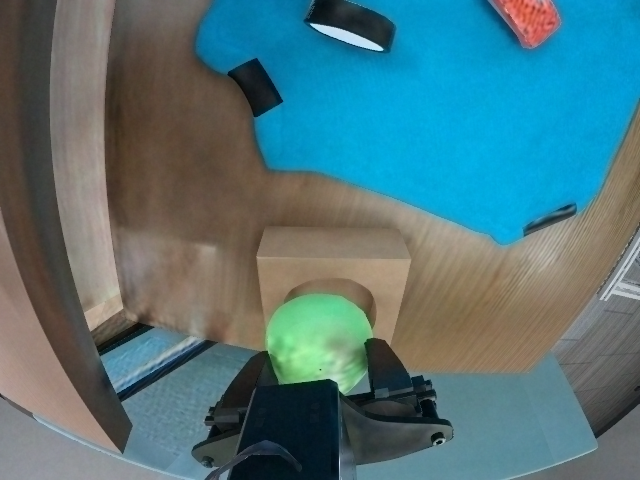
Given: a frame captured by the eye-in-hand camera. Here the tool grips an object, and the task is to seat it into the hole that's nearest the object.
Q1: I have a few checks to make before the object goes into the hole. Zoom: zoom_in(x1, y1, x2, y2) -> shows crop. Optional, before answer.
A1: zoom_in(210, 200, 440, 430)
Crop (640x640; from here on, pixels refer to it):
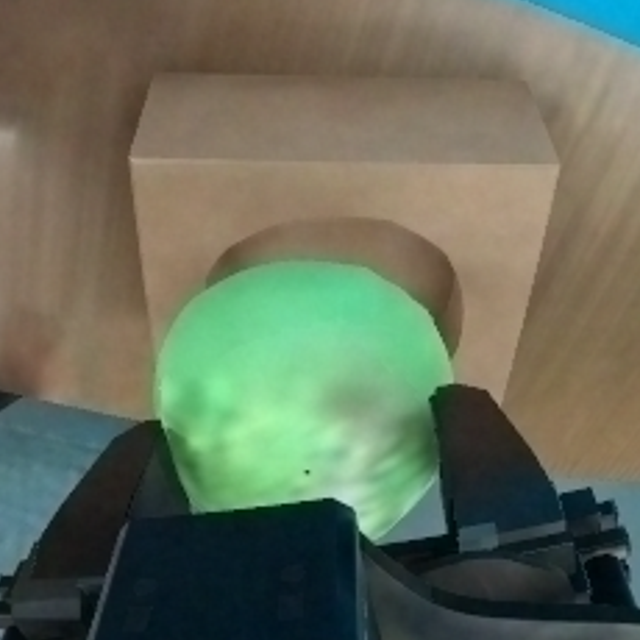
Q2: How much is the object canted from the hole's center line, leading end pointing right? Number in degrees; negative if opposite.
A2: +1.4
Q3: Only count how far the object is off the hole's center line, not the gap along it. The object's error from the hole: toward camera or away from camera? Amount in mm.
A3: Toward camera, 5.7 mm.
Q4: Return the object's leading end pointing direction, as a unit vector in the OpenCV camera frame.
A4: [0.03, -0.15, 0.99]
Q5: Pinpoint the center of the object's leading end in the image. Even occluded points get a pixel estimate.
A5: (308, 403)
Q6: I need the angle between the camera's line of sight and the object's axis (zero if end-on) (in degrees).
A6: 27.9°
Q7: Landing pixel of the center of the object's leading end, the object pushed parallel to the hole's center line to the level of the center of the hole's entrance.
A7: (308, 306)
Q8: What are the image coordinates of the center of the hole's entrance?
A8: (334, 323)
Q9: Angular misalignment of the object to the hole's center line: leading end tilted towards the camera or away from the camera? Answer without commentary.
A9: away
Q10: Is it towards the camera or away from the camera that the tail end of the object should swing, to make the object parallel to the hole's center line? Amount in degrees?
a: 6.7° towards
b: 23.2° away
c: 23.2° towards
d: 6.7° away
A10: b
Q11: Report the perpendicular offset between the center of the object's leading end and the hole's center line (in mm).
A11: 8.3 mm
